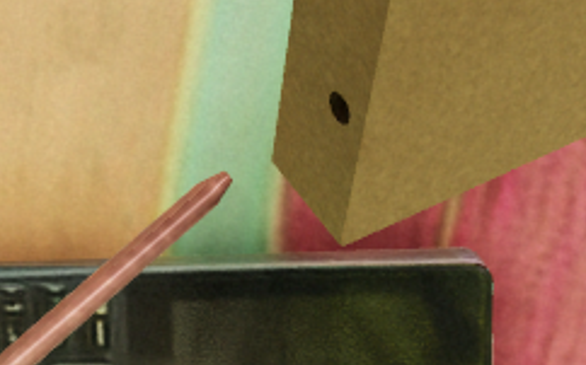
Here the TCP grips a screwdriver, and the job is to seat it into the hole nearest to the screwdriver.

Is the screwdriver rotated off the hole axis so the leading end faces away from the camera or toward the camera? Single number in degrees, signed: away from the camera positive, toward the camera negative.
2
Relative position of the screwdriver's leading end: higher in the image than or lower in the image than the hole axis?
lower
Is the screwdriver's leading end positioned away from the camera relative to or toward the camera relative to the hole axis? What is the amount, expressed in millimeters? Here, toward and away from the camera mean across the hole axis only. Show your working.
Leading end at x=227, y=176, hole at x=339, y=108
Gap along the axis ≈ 20.5 mm
Pushed straight in, it lands at x=354, y=122
Its miss has a component of 8.1 px toward the camera
Scale that way ≈ 3.43 px/mm
Offset = 8.1 / 3.43 = 2.4 mm
=> toward, 2.4 mm
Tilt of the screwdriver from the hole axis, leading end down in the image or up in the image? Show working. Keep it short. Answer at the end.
Leading end at x=227, y=176
30 mm back along its center line: x=63, y=319
If it were straight, that would be at x=27, y=261
The difference has a component of 67.5 px down in the image
At about 7.8 px/mm, that's 67.5 / 7.8 = 8.7 mm
Its tail end leans asin(8.7 / 30) = 17° that way, so its leading end points up in the image
=> up
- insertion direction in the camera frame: [0.88, -0.39, 0.28]
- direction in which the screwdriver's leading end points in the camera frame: [0.72, -0.63, 0.28]
